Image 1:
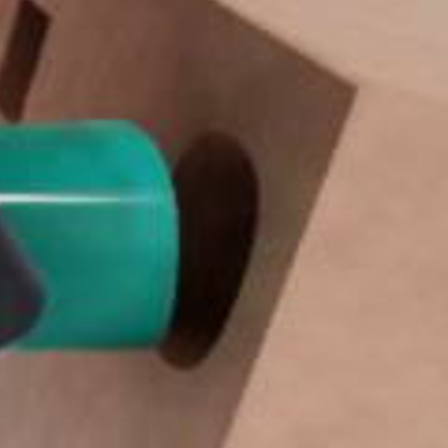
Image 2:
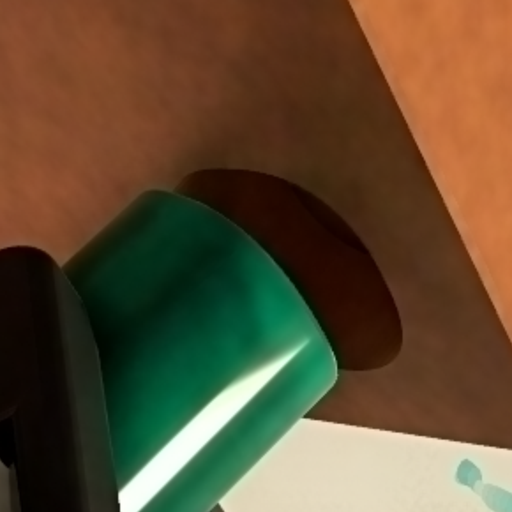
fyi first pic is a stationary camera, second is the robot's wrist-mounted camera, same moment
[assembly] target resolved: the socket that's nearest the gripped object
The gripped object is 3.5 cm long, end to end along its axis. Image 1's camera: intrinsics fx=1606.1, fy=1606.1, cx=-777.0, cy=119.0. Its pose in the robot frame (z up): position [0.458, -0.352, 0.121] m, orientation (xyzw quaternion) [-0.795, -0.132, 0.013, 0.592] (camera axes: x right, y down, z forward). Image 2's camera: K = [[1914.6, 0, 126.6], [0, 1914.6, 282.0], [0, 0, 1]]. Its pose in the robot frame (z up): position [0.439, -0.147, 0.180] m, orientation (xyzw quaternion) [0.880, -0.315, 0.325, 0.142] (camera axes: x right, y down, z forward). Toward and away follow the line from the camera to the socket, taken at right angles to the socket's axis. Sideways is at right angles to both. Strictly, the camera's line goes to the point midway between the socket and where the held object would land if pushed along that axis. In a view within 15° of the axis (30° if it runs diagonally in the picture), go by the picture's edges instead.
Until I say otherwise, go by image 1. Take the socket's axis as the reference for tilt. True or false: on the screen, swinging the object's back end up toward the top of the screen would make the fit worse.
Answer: False
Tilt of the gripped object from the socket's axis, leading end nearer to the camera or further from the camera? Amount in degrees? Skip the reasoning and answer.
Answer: nearer, 1°
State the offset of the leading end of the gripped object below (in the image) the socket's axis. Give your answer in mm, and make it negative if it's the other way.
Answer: -0.2
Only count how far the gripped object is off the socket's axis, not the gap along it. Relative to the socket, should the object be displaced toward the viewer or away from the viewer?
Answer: Toward the viewer
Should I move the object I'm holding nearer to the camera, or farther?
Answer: I should move it nearer.
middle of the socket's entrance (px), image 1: (195, 248)
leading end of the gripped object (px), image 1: (135, 233)
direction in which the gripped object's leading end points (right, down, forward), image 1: [0.98, -0.04, -0.19]
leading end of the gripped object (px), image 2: (238, 286)
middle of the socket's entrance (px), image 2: (283, 271)
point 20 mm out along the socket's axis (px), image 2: (121, 461)
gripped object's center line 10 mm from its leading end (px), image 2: (141, 380)
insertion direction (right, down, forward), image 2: [0.59, -0.65, 0.48]
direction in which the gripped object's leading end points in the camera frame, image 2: [0.70, -0.66, 0.28]
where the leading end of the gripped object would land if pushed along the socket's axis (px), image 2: (269, 251)
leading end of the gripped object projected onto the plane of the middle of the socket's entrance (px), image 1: (186, 243)
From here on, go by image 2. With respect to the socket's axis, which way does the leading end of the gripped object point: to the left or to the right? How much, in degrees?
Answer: right, 5°
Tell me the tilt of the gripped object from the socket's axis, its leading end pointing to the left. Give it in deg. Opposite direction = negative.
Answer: -5
